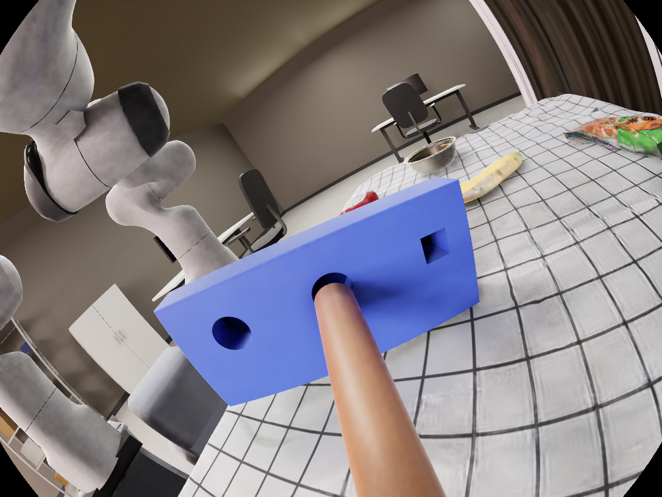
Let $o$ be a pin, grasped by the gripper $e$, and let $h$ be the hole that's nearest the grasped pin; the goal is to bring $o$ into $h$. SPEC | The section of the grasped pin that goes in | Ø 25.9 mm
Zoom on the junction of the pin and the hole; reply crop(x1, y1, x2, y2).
crop(240, 240, 410, 410)
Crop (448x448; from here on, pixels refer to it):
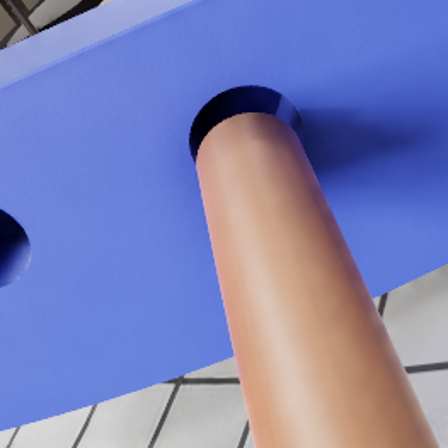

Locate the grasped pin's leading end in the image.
(248, 156)

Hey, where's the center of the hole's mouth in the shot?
(246, 138)

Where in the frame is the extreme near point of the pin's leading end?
(232, 113)

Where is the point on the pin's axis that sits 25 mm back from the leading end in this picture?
(268, 217)

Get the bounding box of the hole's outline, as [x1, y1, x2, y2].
[189, 85, 303, 188]

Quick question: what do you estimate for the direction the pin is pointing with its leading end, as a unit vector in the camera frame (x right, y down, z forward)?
[-0.16, -0.35, 0.92]

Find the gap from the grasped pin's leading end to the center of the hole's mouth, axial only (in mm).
2.5 mm

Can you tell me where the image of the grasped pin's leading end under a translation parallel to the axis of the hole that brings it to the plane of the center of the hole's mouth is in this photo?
(246, 152)

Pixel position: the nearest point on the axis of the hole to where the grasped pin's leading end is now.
(248, 143)

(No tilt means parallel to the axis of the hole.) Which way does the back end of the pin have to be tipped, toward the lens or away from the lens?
Toward the lens

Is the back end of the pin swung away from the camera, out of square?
Yes

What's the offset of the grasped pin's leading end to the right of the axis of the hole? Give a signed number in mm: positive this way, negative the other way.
-1.1

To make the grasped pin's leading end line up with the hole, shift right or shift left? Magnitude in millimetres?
Right, 1.1 mm

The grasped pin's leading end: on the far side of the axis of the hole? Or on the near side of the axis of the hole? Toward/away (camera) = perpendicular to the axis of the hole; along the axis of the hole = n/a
Far side

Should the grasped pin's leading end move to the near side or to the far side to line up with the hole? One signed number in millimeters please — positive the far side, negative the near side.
-3.5
